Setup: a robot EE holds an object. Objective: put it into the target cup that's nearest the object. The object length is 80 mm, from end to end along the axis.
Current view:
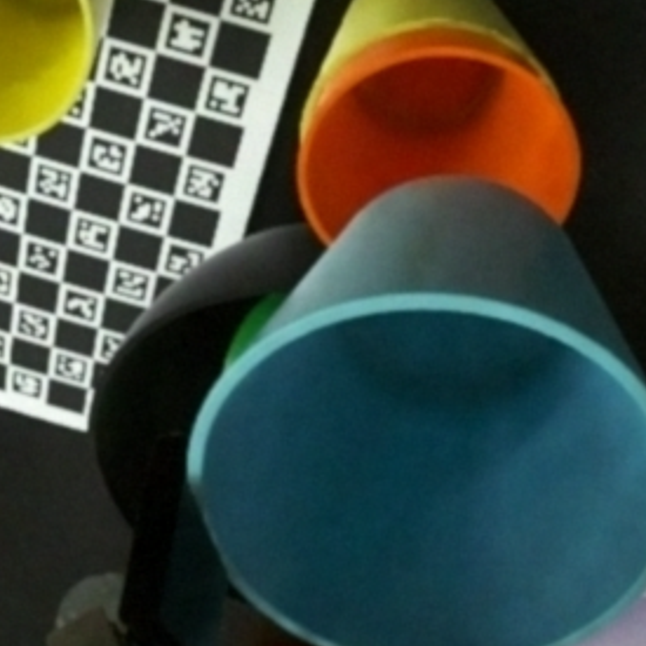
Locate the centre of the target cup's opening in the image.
[440, 177]
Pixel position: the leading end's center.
[454, 291]
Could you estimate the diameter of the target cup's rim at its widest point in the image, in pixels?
264 px
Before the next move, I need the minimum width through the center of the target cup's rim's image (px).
224 px
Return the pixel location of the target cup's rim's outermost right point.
[572, 160]
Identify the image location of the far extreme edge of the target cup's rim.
[453, 282]
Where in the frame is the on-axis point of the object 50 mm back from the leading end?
[443, 410]
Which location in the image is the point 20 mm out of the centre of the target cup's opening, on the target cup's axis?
[445, 218]
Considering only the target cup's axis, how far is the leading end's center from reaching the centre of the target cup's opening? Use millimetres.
50.3 mm
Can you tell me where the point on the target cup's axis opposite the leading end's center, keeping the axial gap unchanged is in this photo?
[454, 291]
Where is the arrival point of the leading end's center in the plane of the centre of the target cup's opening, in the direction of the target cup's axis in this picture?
[440, 177]
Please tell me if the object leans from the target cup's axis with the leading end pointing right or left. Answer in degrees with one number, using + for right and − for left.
+5.5
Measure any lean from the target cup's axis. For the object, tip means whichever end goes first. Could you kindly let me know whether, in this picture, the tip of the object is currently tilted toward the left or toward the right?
The tip is tilted toward the right.
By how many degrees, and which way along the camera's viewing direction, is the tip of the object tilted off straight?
12.7° away from the camera
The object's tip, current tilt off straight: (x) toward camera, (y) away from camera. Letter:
y
